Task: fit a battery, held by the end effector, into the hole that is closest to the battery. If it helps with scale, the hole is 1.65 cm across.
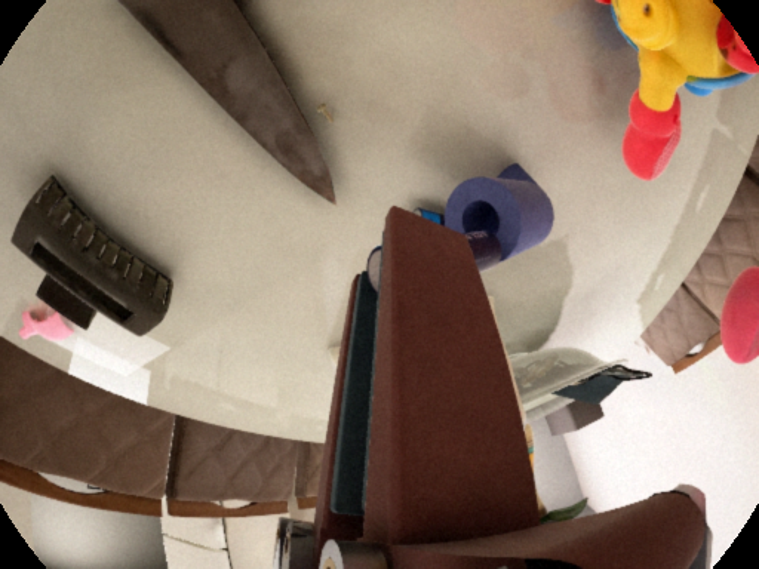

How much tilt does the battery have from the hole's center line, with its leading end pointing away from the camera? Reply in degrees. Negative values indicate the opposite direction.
-1.4

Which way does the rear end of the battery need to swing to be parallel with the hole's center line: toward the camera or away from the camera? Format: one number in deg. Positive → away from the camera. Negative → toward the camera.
-1.4

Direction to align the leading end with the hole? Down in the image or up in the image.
Up

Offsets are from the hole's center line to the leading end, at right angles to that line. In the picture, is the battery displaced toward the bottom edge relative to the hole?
Yes

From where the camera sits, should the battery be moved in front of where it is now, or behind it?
behind

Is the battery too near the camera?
Yes
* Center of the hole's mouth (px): x=480, y=221
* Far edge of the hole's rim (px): x=463, y=226
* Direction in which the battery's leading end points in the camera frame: [0.76, -0.20, 0.62]
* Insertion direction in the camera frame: [0.73, -0.25, 0.64]
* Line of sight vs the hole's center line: 28.8°
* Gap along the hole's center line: 0.0073 m
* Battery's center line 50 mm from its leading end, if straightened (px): x=385, y=285
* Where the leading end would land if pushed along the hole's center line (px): x=493, y=247
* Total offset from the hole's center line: 0.0111 m
